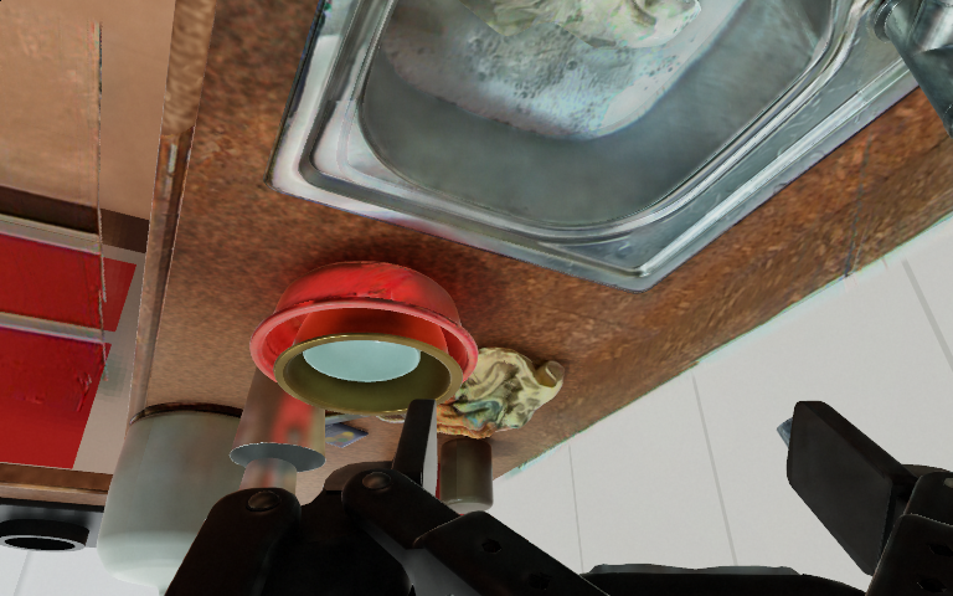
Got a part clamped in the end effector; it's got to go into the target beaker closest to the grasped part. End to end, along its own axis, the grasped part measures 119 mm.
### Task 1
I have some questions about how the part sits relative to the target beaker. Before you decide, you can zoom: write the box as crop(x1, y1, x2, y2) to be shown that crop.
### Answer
crop(150, 370, 350, 570)
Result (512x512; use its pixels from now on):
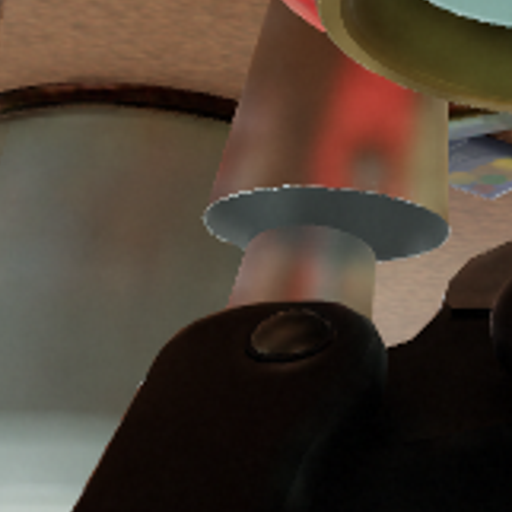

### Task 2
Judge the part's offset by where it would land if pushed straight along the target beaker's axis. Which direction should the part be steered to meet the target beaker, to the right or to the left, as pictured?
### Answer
It should be steered to the right.

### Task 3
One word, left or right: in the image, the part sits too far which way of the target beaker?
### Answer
left

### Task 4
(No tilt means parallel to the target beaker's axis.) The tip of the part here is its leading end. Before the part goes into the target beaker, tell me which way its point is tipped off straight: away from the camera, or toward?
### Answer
Away
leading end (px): (313, 249)
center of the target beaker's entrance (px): (328, 227)
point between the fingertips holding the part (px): (334, 484)
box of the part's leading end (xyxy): [252, 222, 374, 274]
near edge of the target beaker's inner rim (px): (334, 188)
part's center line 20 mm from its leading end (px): (305, 289)
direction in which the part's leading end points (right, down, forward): [-0.01, -0.77, 0.64]
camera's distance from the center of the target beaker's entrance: 82.9 cm
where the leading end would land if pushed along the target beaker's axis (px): (316, 227)
